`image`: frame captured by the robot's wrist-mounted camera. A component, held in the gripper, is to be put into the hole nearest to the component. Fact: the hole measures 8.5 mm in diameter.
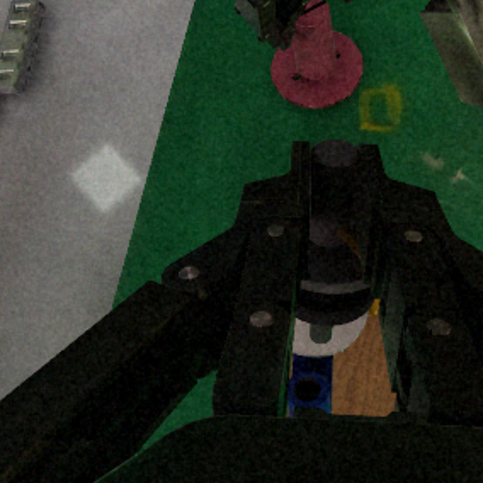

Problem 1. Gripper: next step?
Swing the component's tail end 6° left and 4° towards the camera, pivoting on its leading end. Shift the component 6.5 mm left. Then slide it straight in.
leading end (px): [320, 336]
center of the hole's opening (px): [307, 389]
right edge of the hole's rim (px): [318, 388]
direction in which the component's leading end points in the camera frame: [-0.03, 0.83, 0.55]
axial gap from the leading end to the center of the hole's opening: 33.1 mm
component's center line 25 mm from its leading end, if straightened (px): [317, 290]
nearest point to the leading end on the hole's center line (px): [302, 338]
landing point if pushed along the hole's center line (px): [323, 387]
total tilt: 7°
